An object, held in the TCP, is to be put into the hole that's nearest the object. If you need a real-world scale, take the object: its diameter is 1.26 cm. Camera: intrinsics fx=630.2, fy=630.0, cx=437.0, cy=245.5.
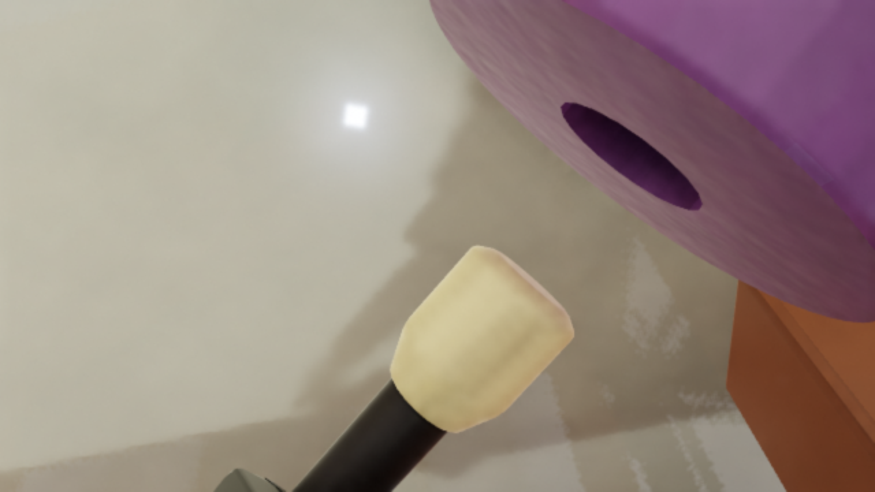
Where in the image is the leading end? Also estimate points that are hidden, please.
(531, 280)
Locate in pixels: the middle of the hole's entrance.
(628, 157)
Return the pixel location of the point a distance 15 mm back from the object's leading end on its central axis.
(428, 394)
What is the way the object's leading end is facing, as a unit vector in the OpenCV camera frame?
[0.65, -0.75, -0.12]
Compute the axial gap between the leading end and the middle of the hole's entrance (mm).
14.6
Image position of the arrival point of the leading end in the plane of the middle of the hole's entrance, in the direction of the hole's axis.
(631, 159)
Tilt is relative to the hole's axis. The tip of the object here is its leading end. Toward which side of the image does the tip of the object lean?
Right
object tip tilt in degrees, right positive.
3
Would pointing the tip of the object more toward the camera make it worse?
Yes
